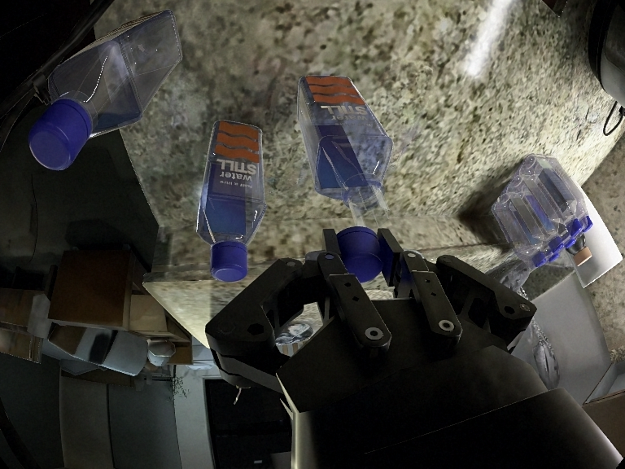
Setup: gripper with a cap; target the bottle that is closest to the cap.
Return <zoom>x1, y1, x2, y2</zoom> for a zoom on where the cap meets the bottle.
<zoom>270, 150, 430, 310</zoom>
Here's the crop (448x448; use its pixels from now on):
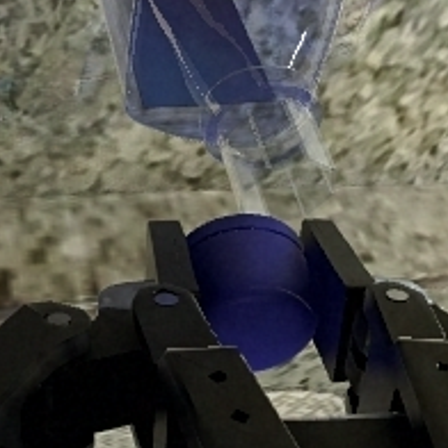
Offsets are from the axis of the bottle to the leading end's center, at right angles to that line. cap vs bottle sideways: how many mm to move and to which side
16.8 mm, right
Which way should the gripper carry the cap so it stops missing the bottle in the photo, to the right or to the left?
It should carry it to the right.
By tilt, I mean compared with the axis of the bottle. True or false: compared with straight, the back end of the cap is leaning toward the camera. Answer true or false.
true
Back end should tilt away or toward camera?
away
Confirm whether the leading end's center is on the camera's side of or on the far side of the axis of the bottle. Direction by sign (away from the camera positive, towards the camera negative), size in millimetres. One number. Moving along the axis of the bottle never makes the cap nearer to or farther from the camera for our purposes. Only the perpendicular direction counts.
0.3
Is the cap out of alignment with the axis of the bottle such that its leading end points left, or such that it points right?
right
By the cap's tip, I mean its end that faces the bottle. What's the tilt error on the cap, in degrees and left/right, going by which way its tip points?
4° right
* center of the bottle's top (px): (288, 193)
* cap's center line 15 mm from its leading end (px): (246, 311)
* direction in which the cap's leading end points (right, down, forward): [-0.02, -0.70, 0.72]
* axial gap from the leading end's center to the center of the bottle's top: 13.7 mm
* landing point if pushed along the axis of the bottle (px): (223, 216)
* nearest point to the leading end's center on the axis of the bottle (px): (305, 239)
